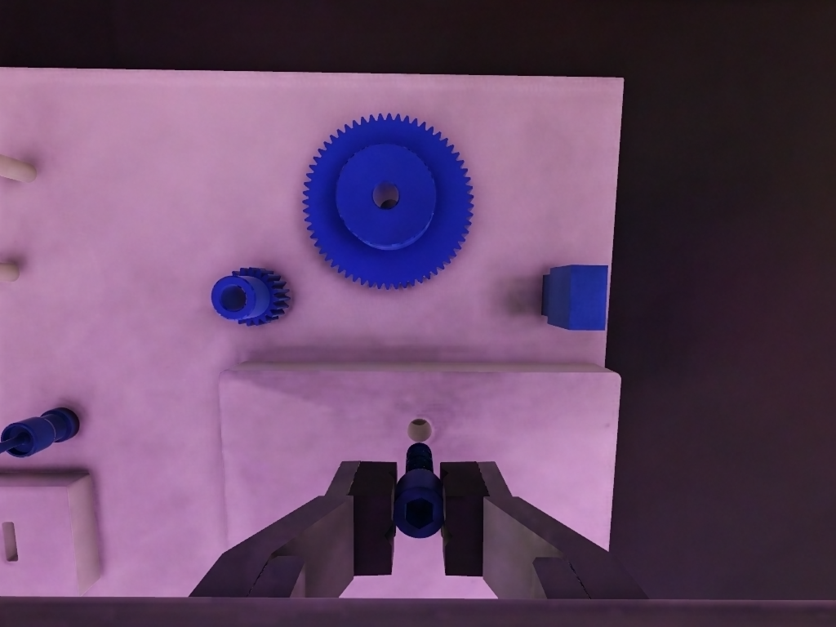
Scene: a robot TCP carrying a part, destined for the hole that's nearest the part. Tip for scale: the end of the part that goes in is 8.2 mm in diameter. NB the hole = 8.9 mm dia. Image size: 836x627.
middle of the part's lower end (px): (419, 454)
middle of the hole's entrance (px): (419, 430)
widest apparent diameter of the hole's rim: 24 px
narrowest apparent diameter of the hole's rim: 22 px
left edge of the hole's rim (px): (407, 430)
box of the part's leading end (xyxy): [406, 441, 431, 466]
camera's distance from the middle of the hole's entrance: 12.2 cm
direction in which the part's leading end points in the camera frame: [0.01, -0.04, 1.00]
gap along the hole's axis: 16.3 mm
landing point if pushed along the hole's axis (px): (418, 430)
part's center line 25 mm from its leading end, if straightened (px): (420, 511)
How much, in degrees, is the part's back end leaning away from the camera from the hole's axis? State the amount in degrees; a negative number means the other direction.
-3
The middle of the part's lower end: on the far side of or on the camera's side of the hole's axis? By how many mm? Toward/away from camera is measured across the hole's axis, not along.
camera's side, 0.2 mm
